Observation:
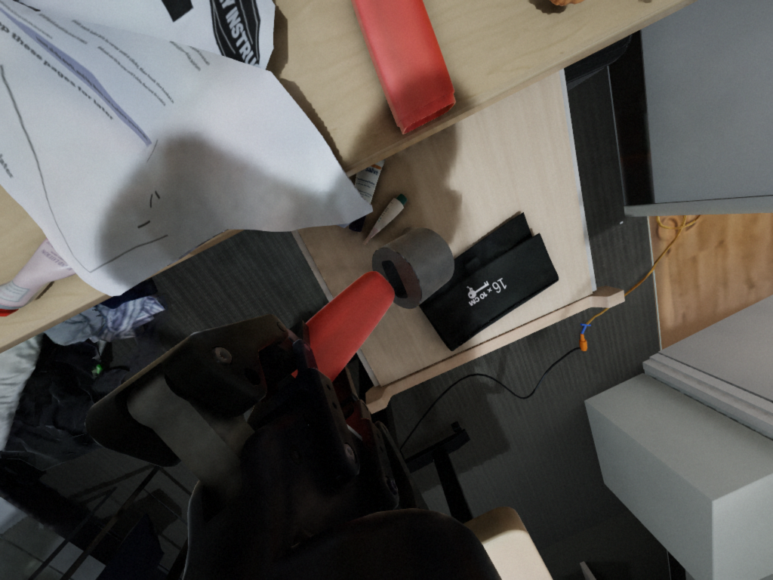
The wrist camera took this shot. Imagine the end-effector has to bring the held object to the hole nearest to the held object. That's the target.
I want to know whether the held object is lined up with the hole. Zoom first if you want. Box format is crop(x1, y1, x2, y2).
crop(200, 190, 440, 430)
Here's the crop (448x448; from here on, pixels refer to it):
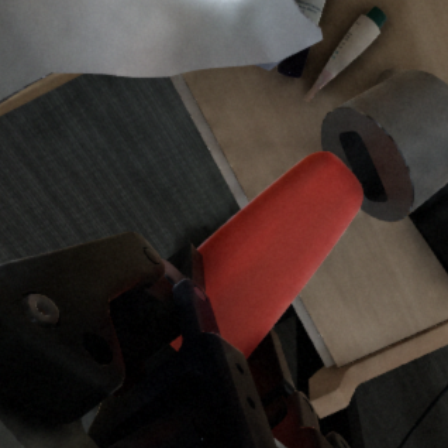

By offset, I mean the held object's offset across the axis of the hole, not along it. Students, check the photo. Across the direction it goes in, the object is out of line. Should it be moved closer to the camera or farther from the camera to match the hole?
Closer

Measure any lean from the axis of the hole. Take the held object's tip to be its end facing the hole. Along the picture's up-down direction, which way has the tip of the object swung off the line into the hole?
Upward

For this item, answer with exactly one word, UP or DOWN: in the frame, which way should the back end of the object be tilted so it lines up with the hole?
UP

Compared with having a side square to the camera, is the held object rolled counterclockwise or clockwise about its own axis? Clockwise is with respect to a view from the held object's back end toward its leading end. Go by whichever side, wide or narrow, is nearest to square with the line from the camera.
Clockwise

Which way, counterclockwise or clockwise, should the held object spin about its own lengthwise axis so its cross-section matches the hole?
Clockwise

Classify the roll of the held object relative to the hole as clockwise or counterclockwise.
Counterclockwise

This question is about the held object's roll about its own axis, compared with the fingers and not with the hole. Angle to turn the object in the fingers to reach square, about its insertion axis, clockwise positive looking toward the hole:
+15°

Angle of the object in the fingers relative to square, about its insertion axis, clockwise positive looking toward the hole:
-15°

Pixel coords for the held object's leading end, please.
(343, 169)

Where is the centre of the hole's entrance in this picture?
(362, 167)

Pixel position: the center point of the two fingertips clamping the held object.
(215, 305)

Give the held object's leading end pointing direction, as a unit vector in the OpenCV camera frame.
[0.58, -0.65, 0.49]

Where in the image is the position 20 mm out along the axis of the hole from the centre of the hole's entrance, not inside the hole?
(333, 187)

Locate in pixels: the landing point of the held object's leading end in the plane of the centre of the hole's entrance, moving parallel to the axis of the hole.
(354, 161)
